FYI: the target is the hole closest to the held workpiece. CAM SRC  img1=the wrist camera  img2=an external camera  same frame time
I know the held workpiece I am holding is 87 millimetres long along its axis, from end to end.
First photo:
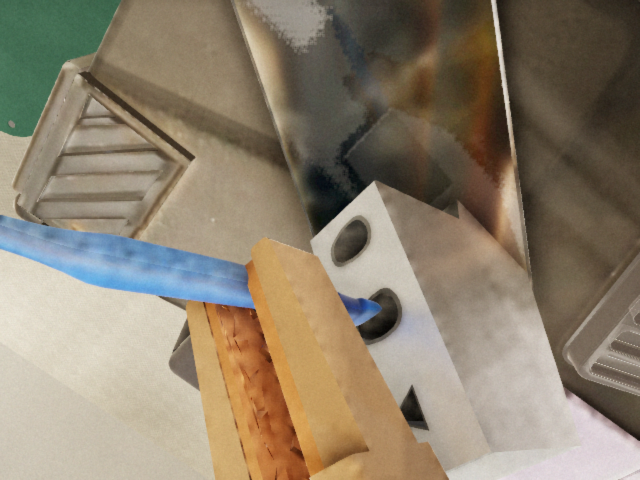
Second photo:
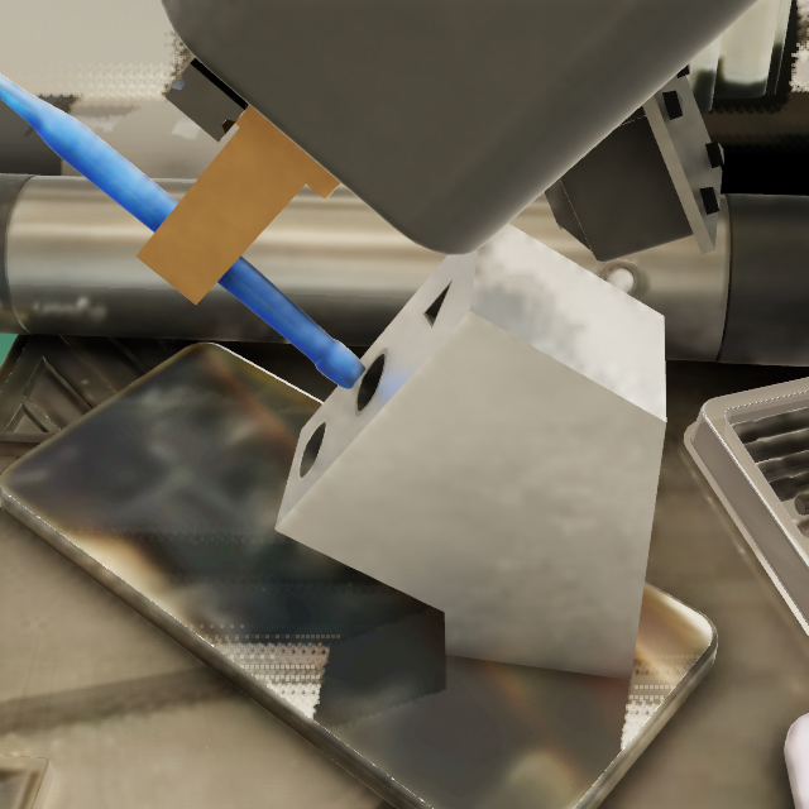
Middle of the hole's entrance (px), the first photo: [376, 317]
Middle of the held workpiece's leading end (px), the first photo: [370, 315]
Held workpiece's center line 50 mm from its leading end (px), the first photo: [207, 283]
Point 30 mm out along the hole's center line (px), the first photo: [277, 297]
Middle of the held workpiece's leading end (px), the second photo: [360, 381]
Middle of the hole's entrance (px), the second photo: [370, 383]
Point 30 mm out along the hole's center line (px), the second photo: [227, 307]
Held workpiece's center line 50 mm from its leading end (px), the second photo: [147, 202]
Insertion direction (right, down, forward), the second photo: [0.85, 0.45, 0.28]
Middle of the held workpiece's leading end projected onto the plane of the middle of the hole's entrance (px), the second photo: [368, 385]
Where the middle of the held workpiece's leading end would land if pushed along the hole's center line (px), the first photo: [375, 316]

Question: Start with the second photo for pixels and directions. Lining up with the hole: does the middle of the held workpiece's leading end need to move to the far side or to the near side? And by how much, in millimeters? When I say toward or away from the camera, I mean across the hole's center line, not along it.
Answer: 0 mm

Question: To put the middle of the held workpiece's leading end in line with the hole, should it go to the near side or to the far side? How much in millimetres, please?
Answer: 0 mm

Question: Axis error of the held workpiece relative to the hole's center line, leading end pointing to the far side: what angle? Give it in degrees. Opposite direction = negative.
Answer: -2

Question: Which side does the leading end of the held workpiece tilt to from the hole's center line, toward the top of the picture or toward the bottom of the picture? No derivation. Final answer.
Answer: Down

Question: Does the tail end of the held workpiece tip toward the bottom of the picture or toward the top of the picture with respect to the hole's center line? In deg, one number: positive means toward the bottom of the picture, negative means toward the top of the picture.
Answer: -12
